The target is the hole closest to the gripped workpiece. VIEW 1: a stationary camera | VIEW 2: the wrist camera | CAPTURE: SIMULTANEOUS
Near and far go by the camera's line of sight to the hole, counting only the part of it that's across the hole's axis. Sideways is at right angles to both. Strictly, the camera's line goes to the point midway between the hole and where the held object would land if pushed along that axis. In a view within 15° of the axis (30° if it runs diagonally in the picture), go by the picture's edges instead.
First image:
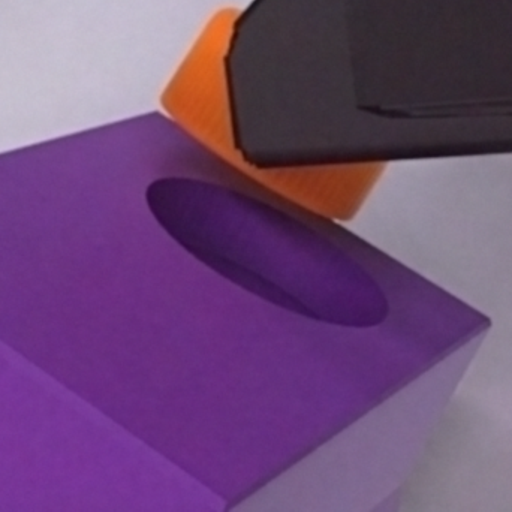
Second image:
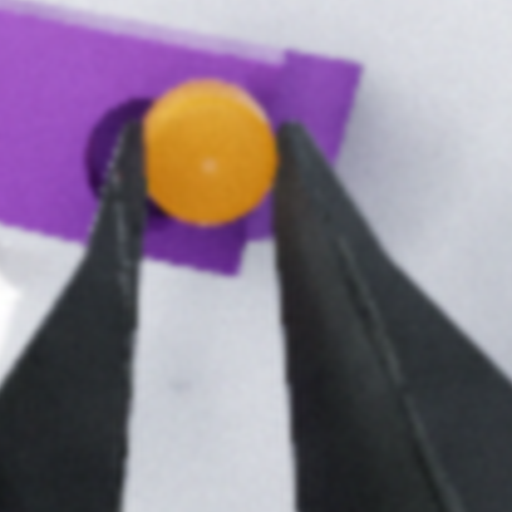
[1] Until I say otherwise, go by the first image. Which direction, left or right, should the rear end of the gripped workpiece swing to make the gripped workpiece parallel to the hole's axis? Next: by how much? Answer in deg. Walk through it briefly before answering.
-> Leading end at (254, 158)
10 mm back along its center line: (311, 69)
If it were straight, that would be at (301, 67)
The difference has a component of 9.5 px right
At about 11.01 px/mm, that's 9.5 / 11.01 = 0.9 mm
Its rear end leans asin(0.9 / 10) = 5° that way, so its leading end points left
So: 5° left
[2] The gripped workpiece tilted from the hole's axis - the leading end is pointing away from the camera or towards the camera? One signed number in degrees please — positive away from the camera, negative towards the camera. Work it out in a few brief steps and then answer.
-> If it were straight, the gripped workpiece would be seen about 73° from end-on
It's seen about 81° from end-on
Its rear end leans 81 - 73 = 8° away from the camera, so its leading end points towards the camera
So: -8
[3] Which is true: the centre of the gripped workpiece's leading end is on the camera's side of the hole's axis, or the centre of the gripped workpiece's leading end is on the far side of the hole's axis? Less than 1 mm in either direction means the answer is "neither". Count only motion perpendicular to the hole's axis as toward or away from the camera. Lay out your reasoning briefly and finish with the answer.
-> The first image: leading end at (254, 158), hole at (266, 249)
The second image: leading end at (205, 142), hole at (153, 165)
Let g be the gap along the axis, d the offset away from the first image's camera, and s the offset to the right in the first image
s ≈ -4.7 mm
In the first image it looks 7.0 mm out along the axis: 0.95 g + 0.33 d = 7.0
In the second image it looks 5.5 mm across the axis (right is positive): 0.84 d + 0.55 s = 5.5
Solving: g = 4.0 mm, d = 9.6 mm
So: Far side
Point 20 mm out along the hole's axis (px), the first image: (367, 58)
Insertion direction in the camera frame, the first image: [-0.38, 0.88, 0.28]
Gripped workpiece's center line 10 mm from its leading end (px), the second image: (209, 162)
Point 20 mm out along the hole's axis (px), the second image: (132, 201)
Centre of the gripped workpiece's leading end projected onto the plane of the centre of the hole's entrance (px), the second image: (207, 136)
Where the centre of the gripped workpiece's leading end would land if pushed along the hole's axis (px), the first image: (235, 195)
